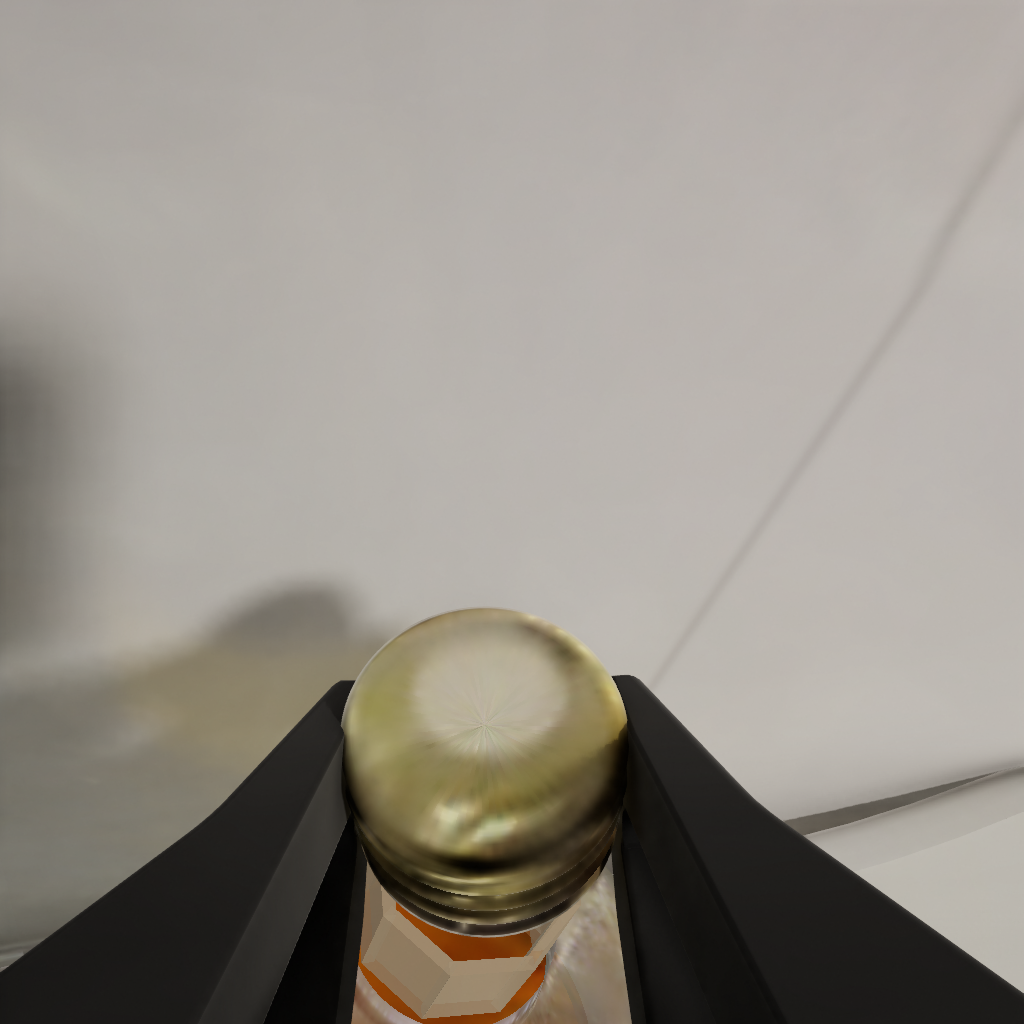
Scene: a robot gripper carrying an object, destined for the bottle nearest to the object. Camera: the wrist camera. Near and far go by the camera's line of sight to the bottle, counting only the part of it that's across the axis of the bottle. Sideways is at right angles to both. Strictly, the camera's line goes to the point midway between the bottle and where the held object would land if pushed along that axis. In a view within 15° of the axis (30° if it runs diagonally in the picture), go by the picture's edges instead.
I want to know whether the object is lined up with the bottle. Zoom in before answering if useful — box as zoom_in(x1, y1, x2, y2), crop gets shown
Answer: zoom_in(250, 494, 780, 1024)
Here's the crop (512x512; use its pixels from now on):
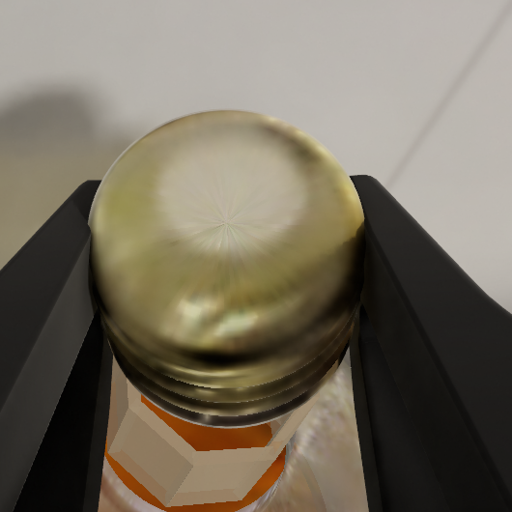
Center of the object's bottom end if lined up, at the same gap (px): (232, 346)

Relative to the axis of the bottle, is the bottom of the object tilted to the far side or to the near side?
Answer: Far side

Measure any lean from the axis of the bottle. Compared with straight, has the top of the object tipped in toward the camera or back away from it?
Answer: It has tipped 11.4 degrees in toward the camera.

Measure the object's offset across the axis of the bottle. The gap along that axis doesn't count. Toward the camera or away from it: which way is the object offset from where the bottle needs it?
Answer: Away

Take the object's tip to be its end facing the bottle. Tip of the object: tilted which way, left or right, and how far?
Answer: 9.2° to the right

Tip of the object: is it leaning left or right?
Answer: Right.
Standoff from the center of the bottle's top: 4.5 mm
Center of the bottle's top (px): (222, 362)
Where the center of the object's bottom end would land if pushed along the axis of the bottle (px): (220, 312)
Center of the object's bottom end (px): (230, 295)
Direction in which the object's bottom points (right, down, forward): [-0.03, 0.59, 0.80]
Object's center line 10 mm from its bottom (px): (230, 261)
